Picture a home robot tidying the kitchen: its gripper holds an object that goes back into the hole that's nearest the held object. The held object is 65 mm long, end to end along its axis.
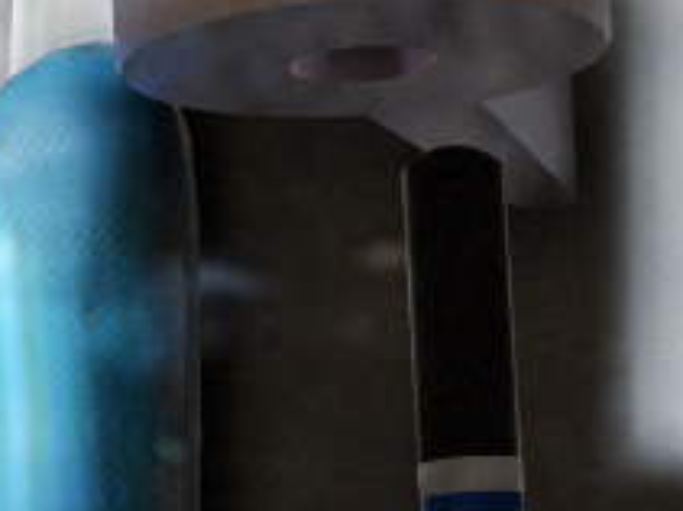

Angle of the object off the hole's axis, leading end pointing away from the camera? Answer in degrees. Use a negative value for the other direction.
+6

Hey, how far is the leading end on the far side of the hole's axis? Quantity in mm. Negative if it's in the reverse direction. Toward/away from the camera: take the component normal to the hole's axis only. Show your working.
Leading end at (451, 149), hole at (363, 64)
Gap along the axis ≈ 5.9 mm
Pushed straight in, it lands at (447, 69)
Its miss has a component of 11.0 px away from the camera
Scale that way ≈ 3.19 px/mm
Offset = 11.0 / 3.19 = 3.4 mm
So: +3.4

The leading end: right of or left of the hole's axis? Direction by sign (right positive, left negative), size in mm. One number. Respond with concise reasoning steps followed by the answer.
Leading end at (451, 149), hole at (363, 64)
Gap along the axis ≈ 5.9 mm
Pushed straight in, it lands at (447, 69)
Its miss has a component of 83.8 px right
Scale that way ≈ 13.61 px/mm
Offset = 83.8 / 13.61 = 6.2 mm
So: +6.2

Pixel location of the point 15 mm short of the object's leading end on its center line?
(463, 348)

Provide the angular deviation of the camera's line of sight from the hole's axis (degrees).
77

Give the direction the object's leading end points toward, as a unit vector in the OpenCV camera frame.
[-0.05, -1.00, 0.08]

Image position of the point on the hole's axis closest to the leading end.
(367, 146)
